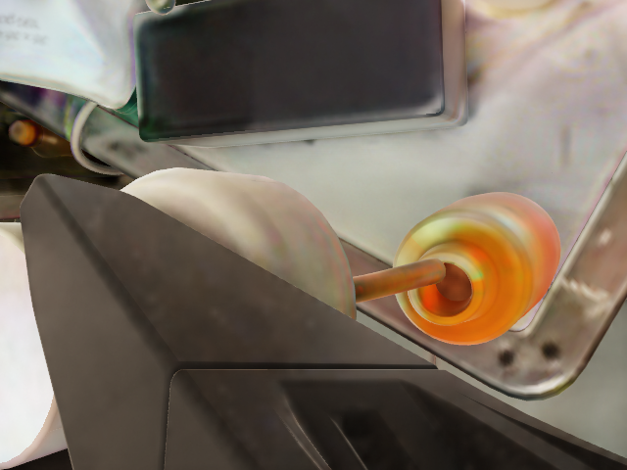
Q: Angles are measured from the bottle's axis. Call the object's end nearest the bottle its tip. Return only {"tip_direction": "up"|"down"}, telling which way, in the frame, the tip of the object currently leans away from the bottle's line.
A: {"tip_direction": "down"}
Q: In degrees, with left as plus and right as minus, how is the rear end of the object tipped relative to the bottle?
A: +5°
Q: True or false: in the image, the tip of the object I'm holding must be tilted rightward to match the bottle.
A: False
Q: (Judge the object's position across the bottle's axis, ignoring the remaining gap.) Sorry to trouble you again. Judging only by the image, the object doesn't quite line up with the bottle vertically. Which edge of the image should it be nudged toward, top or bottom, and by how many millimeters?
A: Bottom, 5 mm
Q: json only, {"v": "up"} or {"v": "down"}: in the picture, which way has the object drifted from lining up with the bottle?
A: {"v": "up"}
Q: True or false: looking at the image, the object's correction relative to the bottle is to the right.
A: True
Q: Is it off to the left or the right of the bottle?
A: left
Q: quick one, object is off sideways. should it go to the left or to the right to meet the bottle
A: to the right
